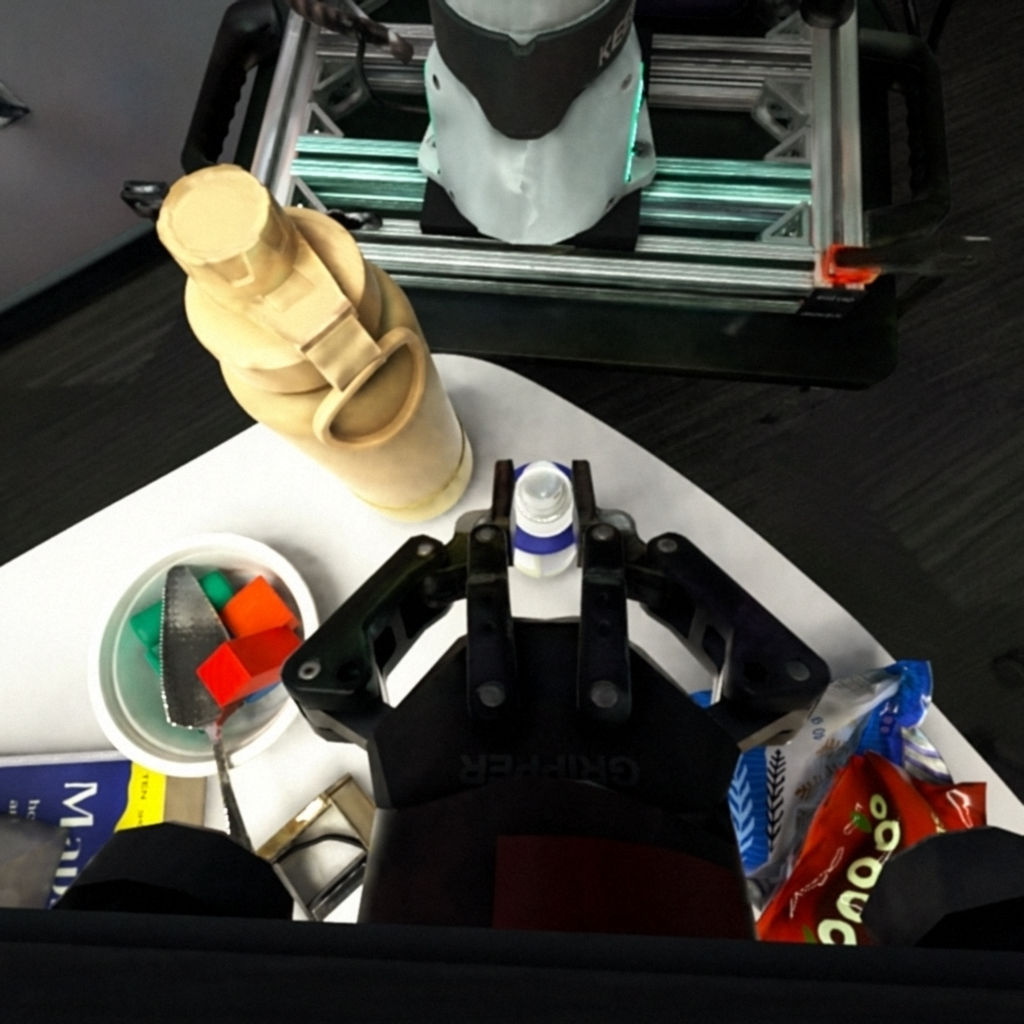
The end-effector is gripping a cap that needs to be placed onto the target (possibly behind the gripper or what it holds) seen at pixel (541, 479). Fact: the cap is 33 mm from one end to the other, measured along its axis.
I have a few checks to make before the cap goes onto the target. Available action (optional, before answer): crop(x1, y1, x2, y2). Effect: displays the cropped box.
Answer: crop(490, 420, 670, 600)
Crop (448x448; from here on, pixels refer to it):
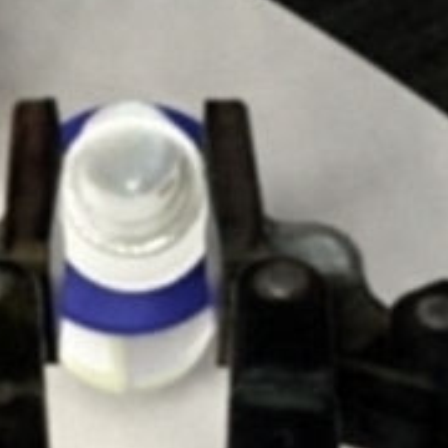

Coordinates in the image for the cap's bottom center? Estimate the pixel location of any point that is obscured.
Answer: (133, 208)

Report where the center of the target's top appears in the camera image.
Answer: (129, 148)

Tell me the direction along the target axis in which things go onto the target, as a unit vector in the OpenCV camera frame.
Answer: [0.05, 0.21, 0.98]

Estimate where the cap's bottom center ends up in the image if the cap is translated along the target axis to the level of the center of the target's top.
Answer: (132, 214)

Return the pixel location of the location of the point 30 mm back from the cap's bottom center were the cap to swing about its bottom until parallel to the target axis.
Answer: (134, 160)

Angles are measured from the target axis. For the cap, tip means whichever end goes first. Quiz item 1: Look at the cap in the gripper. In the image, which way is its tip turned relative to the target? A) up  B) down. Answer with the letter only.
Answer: A

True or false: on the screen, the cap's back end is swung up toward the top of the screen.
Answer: False

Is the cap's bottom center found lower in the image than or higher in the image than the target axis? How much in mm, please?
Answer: lower, 12 mm

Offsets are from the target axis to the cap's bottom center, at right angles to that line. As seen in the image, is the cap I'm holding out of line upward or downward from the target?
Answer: downward
